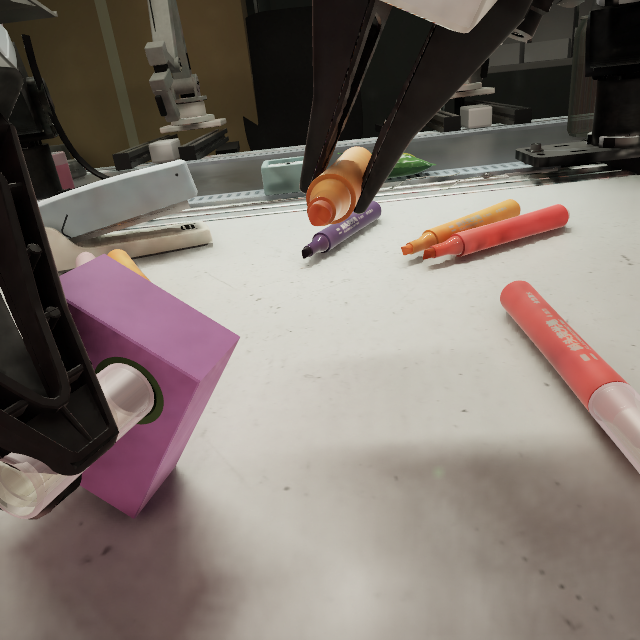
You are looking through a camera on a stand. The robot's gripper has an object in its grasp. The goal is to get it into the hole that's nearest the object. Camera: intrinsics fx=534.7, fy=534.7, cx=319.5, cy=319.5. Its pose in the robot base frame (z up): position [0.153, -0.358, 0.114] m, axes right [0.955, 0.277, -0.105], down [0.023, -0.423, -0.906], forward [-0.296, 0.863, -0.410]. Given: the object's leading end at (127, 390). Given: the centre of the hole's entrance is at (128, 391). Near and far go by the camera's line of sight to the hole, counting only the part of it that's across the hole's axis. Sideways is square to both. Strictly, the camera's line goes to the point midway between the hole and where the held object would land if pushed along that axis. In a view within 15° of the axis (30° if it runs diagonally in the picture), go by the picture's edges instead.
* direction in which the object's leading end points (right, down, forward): [0.29, -0.38, 0.87]
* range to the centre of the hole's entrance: 14.7 cm
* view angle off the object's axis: 48 deg
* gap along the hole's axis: 3.5 mm
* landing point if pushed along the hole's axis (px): (135, 382)
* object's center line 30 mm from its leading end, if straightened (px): (38, 471)
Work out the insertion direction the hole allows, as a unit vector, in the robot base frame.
[0.00, 1.00, 0.00]
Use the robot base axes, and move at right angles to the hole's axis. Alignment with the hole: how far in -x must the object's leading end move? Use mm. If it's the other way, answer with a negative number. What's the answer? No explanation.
3.1
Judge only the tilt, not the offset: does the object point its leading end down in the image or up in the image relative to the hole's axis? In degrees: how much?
down, 2 deg
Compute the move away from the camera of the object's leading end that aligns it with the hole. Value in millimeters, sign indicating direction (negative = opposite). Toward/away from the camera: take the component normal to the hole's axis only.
4.2
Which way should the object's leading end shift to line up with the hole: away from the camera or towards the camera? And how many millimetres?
away, 4.2 mm
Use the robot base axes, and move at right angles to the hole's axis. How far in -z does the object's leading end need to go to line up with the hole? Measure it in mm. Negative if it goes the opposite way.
2.8
